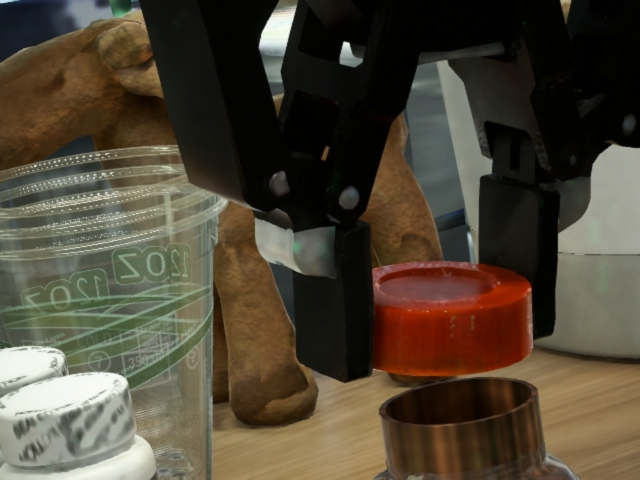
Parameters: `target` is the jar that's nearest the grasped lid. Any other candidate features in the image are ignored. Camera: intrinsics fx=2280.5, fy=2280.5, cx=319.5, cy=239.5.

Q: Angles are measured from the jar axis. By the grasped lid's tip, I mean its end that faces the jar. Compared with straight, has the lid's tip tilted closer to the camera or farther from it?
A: Farther from the camera.

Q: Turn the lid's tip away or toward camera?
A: toward

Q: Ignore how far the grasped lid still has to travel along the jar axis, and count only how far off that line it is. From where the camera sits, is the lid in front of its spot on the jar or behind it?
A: behind

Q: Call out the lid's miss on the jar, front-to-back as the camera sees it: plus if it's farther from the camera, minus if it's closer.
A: +4.3 mm

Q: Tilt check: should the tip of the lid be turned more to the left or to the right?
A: right

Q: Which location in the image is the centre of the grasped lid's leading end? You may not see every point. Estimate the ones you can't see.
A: [437, 347]

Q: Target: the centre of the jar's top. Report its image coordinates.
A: [458, 401]

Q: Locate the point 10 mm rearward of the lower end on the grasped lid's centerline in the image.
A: [436, 306]

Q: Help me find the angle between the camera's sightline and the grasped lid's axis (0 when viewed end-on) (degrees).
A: 73

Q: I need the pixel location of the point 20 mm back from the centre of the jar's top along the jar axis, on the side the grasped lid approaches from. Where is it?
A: [446, 317]

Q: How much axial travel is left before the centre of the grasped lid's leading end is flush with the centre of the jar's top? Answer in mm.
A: 12.1 mm

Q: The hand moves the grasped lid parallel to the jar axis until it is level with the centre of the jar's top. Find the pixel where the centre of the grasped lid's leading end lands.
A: [444, 397]

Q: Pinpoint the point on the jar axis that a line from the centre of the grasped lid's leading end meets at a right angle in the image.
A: [451, 350]
